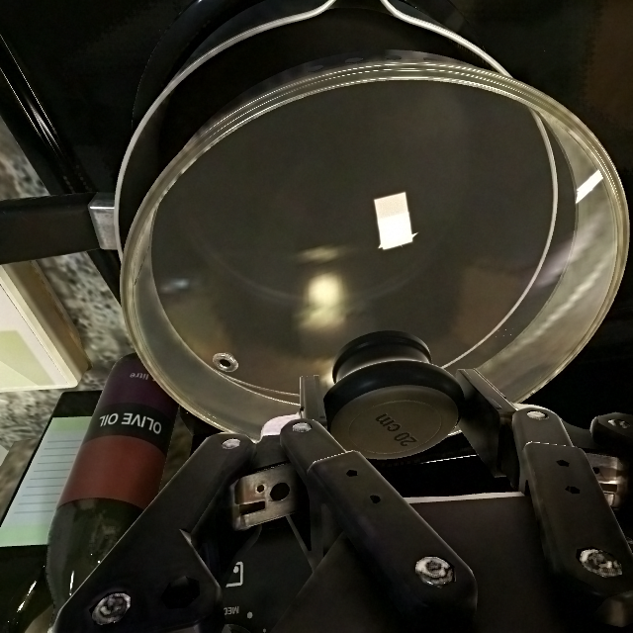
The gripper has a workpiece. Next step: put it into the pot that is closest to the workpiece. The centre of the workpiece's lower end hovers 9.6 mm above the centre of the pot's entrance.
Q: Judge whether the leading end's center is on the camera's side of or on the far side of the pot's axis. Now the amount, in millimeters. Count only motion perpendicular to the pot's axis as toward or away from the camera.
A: far side, 8.1 mm

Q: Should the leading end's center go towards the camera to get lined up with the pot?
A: yes

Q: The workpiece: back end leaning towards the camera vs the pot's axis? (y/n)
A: no

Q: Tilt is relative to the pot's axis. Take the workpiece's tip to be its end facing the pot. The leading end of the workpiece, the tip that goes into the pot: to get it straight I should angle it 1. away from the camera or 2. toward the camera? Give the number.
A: 1

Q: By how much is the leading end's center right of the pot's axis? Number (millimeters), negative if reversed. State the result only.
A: 10.0

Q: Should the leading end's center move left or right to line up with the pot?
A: left

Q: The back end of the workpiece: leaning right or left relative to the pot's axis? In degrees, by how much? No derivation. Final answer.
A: 0°
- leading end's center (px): (362, 284)
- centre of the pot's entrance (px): (337, 263)
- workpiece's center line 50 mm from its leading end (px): (380, 362)
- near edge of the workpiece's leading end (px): (325, 57)
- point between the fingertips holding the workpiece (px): (385, 394)
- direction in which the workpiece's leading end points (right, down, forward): [-0.06, -0.68, 0.73]
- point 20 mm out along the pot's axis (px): (341, 288)
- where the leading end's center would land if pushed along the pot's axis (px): (360, 272)
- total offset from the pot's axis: 12.9 mm
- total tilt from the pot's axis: 2°
